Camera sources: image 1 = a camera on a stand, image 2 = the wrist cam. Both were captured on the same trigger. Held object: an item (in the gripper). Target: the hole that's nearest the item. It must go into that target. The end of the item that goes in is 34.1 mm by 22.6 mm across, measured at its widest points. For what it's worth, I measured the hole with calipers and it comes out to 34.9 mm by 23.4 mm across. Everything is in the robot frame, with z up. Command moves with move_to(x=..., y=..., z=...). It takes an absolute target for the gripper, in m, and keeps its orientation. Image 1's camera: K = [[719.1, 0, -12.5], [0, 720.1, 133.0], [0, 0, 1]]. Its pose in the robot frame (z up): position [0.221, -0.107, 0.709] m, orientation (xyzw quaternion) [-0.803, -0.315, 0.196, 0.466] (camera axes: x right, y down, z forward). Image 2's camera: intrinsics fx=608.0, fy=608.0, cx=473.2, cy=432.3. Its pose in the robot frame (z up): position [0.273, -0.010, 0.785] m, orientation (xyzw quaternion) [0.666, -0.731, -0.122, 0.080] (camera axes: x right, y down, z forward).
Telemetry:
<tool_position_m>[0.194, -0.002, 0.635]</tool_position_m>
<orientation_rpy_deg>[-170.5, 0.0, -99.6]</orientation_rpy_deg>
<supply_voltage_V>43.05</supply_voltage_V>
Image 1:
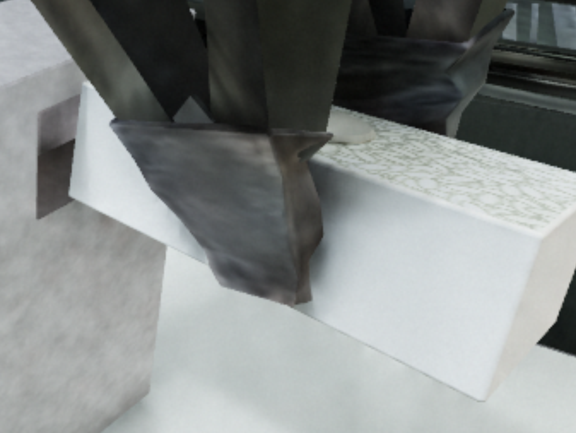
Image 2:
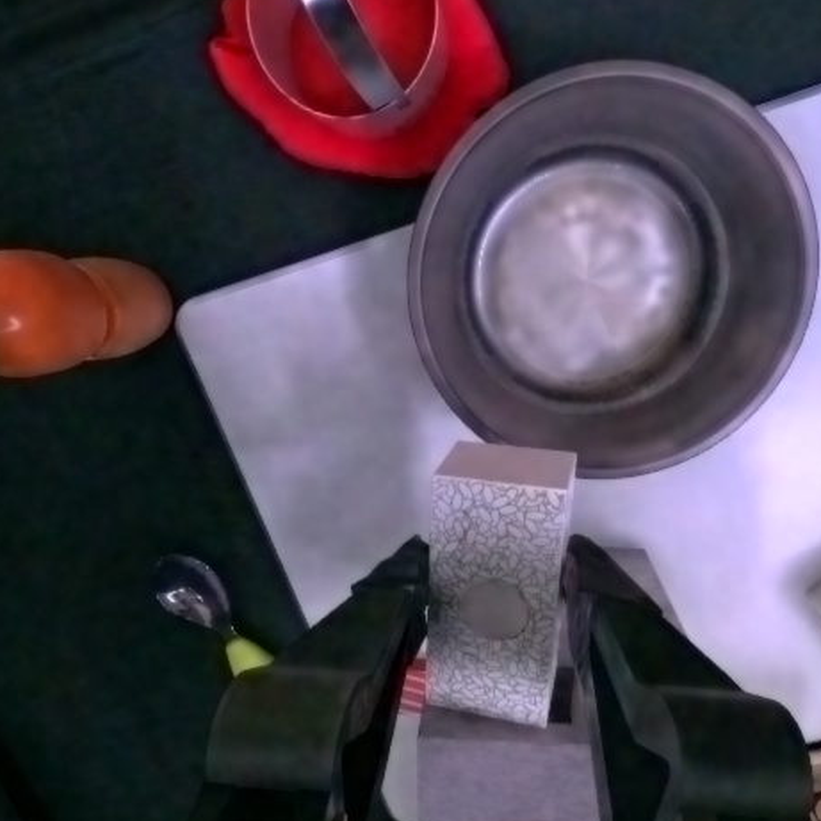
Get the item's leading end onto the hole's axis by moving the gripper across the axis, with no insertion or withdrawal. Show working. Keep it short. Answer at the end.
Now at [0.194, -0.002, 0.635]
Move by [-0.001, -0.007, 0.000]
x: 0.194 - 0.001 = 0.193
y: -0.002 - 0.007 = -0.009
z: 0.635 + 0.000 = 0.635
=> move_to(x=0.193, y=-0.009, z=0.635)
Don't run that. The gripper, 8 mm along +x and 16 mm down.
move_to(x=0.202, y=-0.002, z=0.619)
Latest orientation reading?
[-170.5, 0.0, -99.6]
